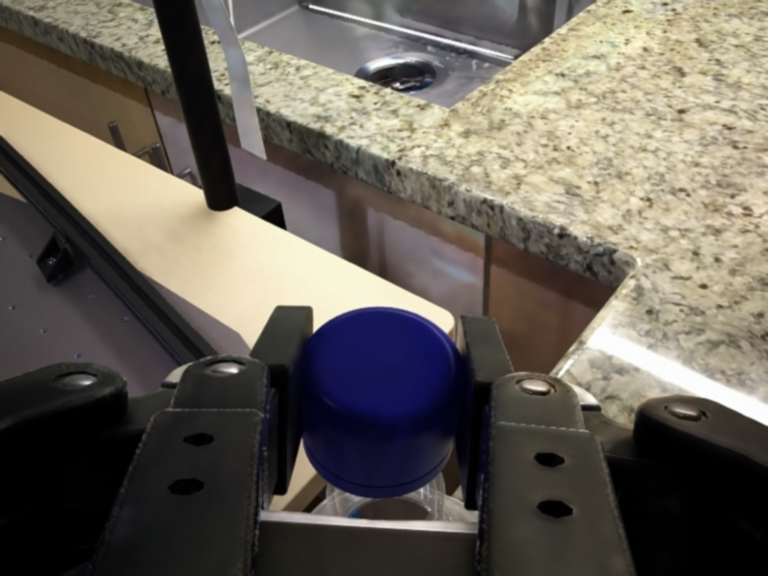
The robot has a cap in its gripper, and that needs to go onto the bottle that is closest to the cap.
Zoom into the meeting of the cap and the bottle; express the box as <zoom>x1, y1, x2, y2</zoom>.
<zoom>200, 286, 490, 576</zoom>
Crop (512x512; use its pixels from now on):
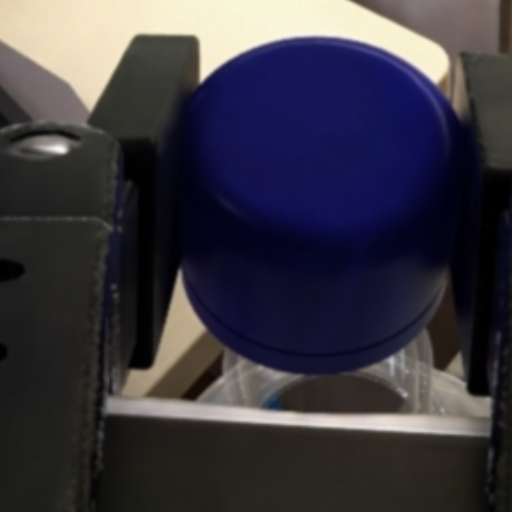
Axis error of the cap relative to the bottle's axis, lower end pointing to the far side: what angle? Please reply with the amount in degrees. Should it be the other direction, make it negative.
1
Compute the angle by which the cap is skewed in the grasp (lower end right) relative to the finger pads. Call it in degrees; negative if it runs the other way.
0
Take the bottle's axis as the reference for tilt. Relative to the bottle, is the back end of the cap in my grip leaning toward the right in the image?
Yes
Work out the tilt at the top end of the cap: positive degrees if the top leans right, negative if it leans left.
+6°
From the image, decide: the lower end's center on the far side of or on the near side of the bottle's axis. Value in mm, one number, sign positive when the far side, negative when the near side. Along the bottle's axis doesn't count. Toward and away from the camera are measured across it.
3
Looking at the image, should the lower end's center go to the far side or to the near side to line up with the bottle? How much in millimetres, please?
3 mm to the near side
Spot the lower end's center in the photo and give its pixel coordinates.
(314,257)
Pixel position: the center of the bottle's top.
(327,359)
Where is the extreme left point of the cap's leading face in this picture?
(180,266)
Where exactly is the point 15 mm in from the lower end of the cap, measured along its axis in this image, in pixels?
(318,172)
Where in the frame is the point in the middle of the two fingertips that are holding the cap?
(321,129)
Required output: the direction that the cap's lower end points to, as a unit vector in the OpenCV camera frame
[-0.04, 0.72, 0.69]
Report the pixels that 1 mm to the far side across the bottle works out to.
7.4
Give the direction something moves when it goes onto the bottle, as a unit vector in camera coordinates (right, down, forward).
[0.07, 0.73, 0.68]
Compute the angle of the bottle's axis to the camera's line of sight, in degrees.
31
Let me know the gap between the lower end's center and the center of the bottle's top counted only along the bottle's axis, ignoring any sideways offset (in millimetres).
17
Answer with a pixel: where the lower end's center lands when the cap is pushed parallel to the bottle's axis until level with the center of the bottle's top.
(324,340)
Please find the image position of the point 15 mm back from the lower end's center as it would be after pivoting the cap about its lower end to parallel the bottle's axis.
(303,172)
